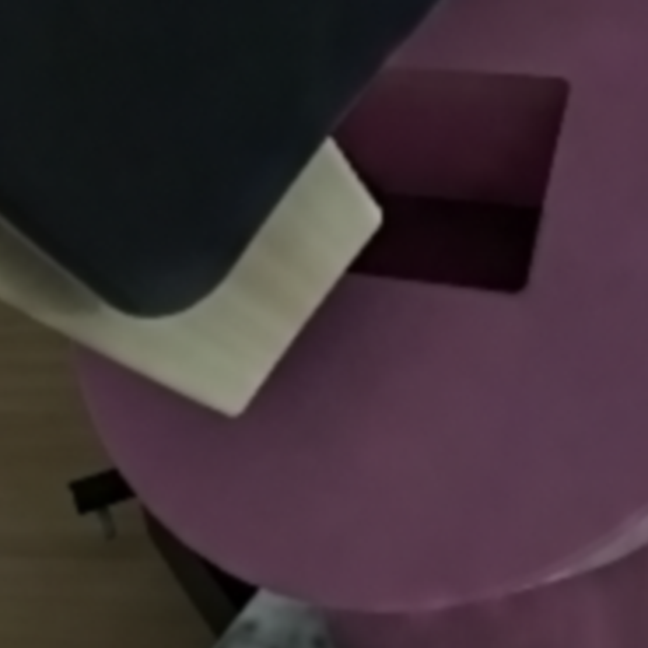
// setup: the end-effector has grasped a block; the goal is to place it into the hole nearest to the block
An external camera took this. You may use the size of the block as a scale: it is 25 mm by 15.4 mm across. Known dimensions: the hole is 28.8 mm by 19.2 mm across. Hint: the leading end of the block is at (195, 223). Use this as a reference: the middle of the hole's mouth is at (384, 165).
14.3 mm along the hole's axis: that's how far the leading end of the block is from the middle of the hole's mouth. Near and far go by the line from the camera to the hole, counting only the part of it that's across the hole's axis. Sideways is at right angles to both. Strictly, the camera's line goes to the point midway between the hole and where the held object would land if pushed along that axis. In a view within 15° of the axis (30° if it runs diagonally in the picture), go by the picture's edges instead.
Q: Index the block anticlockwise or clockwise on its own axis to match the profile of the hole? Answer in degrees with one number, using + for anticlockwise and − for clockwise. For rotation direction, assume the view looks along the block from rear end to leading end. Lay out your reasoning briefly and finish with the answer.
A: Across its leading end, its midline runs from (127, 316) to (267, 135)
Matched to the hole, that would run from (159, 333) to (233, 124)
So it's rolled about 25° clockwise
Answer: 25
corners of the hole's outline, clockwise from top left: (279, 65), (572, 78), (524, 295), (214, 256)
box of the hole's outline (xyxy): [214, 65, 572, 295]
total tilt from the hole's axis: 4°
